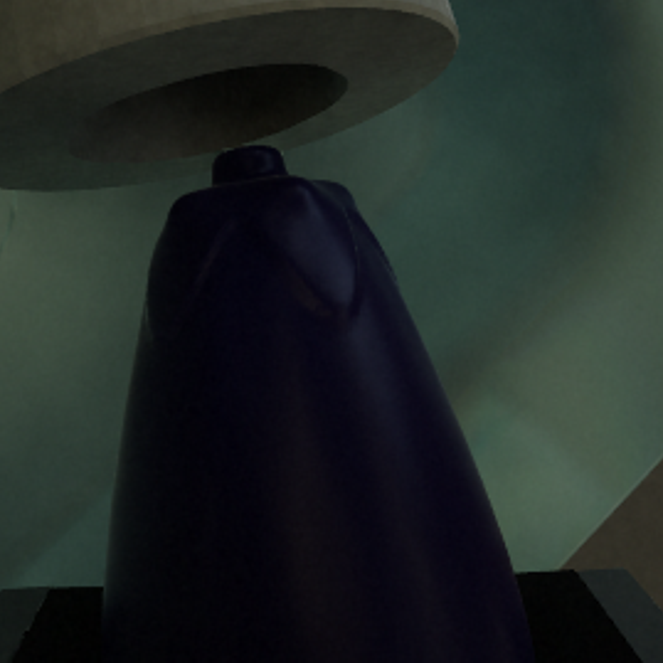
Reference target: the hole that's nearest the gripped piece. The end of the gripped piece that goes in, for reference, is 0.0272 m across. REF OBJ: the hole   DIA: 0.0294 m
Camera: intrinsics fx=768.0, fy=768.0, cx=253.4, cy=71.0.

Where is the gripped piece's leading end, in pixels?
(245, 147)
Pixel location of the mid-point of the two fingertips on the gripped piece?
(313, 646)
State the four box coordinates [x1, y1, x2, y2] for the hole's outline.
[65, 63, 348, 163]
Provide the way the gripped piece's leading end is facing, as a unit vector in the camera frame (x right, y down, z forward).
[-0.14, -0.95, 0.27]
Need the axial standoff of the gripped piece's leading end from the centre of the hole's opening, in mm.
3.8 mm
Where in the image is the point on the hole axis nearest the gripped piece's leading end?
(217, 155)
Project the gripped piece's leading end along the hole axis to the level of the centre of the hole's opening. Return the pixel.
(236, 112)
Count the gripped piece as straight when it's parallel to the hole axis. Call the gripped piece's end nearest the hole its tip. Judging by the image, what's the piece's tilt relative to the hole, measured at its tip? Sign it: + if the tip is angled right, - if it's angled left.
5.2°
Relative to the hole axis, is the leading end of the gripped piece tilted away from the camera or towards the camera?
Towards
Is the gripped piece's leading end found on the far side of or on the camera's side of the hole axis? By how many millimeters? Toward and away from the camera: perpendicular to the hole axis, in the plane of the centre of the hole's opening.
Camera's side, 0.4 mm
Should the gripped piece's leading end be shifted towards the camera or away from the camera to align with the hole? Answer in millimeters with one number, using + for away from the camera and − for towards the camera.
0.4
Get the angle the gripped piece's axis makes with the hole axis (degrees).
5.7 degrees
